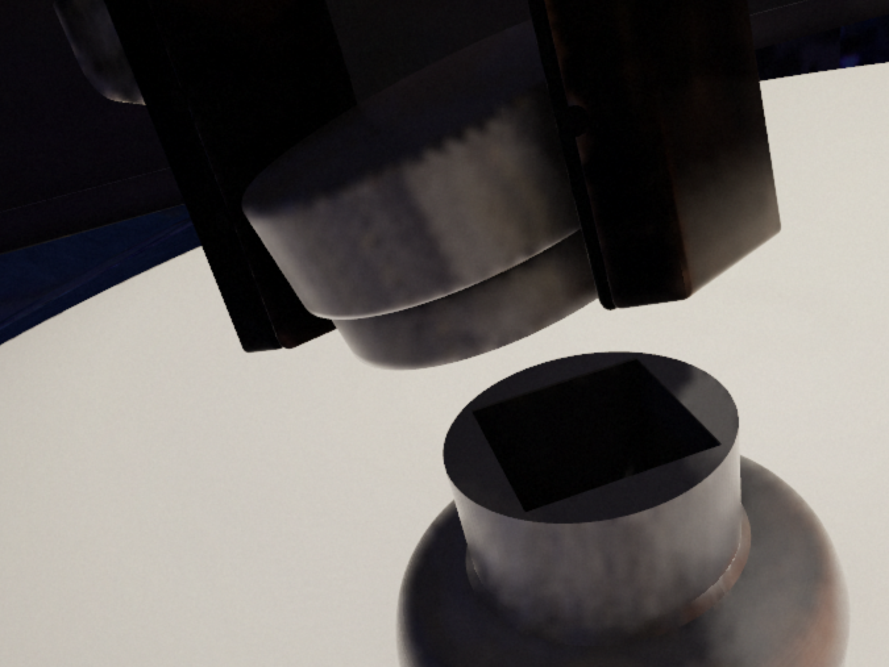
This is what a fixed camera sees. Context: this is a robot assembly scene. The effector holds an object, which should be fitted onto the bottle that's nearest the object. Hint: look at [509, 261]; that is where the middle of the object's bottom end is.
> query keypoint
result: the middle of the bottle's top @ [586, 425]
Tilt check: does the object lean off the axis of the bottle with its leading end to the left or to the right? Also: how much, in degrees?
Right, 14 deg

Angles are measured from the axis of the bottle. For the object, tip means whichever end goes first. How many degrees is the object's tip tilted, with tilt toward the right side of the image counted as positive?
14°

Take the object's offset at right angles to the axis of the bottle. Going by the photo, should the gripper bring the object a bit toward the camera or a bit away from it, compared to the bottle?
A bit toward the camera, 5 mm.

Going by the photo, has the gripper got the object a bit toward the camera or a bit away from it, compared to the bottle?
A bit away from the camera, 5 mm.

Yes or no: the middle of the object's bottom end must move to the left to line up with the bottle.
No

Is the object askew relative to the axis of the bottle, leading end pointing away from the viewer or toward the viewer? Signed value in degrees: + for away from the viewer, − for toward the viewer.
-1

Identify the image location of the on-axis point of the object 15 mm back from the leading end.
[440, 116]

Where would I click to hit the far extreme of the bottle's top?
[571, 355]

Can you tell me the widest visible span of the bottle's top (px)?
299 px

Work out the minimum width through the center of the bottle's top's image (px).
168 px

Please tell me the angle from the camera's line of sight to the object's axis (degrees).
70 deg

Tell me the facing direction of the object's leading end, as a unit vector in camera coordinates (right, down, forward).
[0.40, 0.74, 0.54]

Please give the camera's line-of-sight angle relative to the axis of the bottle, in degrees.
56 deg

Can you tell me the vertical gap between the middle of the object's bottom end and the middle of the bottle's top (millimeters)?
18 mm

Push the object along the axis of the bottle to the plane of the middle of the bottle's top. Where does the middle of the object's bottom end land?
[538, 410]
